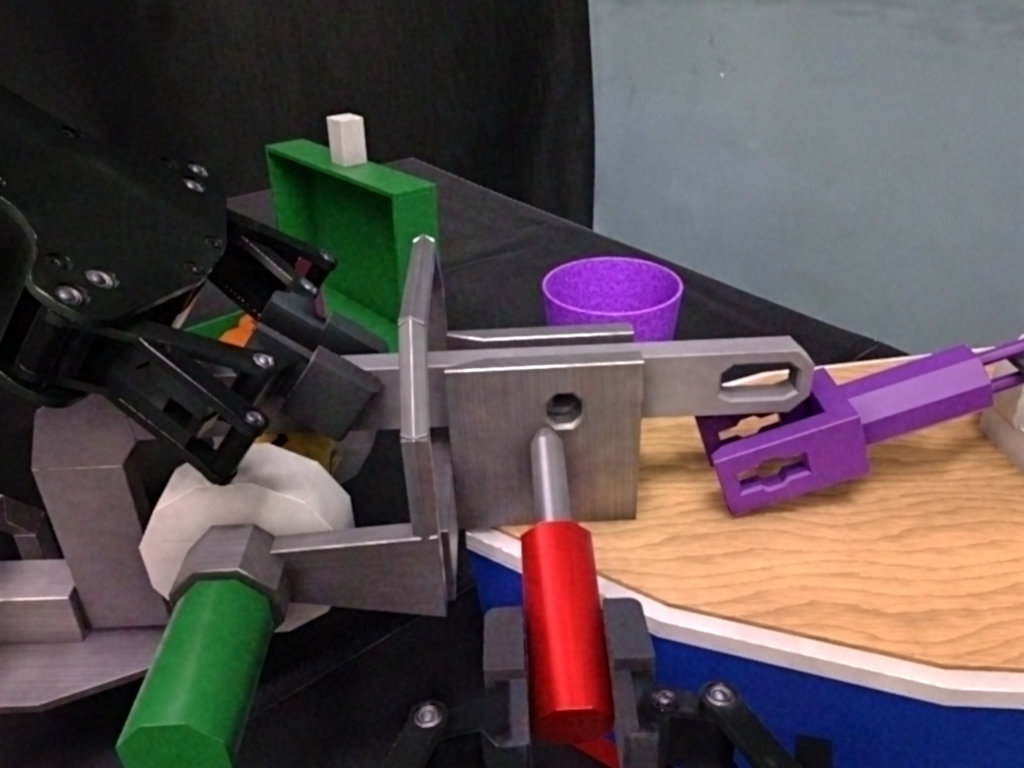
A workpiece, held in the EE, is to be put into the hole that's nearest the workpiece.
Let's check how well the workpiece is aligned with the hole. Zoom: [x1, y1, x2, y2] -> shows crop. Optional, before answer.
[460, 350, 660, 550]
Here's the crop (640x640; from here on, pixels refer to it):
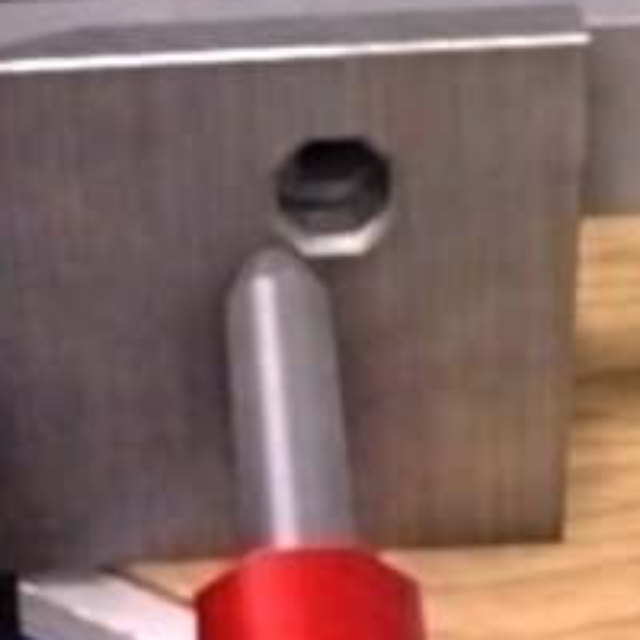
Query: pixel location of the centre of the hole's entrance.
x=335, y=194
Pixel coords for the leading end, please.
x=273, y=264
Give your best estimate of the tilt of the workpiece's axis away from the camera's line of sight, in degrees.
48.2
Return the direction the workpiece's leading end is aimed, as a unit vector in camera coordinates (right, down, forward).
[-0.04, -0.70, 0.71]
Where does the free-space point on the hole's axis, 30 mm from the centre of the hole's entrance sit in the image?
x=371, y=425
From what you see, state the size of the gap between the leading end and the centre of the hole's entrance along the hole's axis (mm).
2
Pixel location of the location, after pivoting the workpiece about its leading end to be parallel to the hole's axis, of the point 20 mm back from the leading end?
x=290, y=417
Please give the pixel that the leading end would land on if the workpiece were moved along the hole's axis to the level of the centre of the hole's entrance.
x=271, y=248
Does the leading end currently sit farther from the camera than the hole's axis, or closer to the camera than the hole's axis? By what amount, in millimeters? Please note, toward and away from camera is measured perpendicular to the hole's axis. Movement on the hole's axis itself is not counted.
4 mm farther
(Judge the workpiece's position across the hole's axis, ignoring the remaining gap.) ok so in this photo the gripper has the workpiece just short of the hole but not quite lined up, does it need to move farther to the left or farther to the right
farther to the right
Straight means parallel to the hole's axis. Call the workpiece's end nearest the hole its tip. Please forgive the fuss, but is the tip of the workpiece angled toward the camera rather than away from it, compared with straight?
Yes
